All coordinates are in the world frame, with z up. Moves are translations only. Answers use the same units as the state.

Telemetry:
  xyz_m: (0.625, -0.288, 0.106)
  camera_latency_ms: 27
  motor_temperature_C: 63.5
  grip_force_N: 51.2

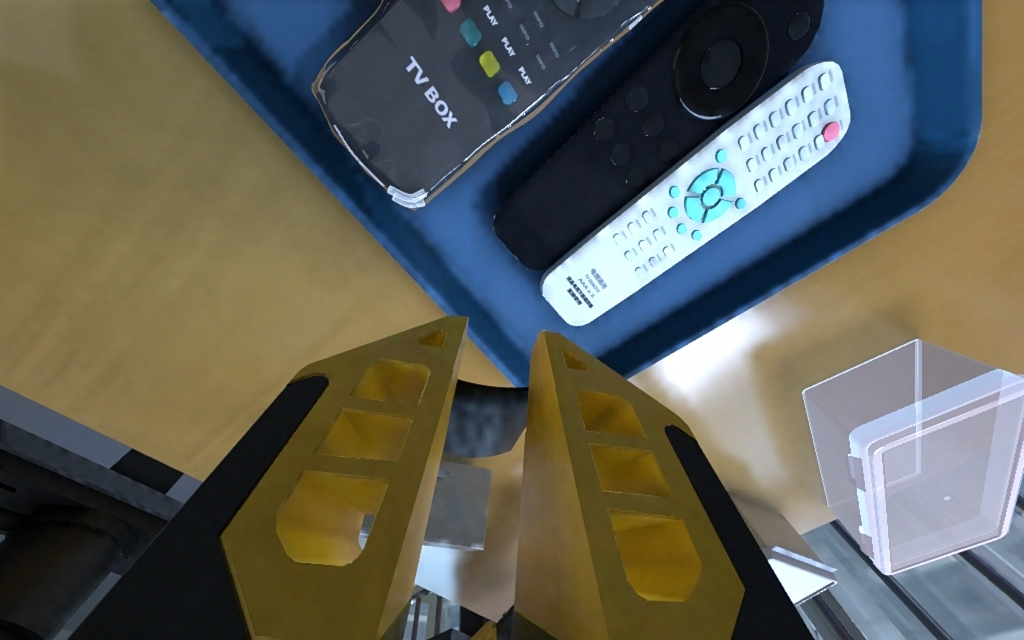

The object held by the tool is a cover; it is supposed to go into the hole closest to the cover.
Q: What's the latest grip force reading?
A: 51.2 N
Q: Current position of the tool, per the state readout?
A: (0.625, -0.288, 0.106)
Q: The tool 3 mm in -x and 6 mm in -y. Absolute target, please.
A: (0.622, -0.294, 0.106)
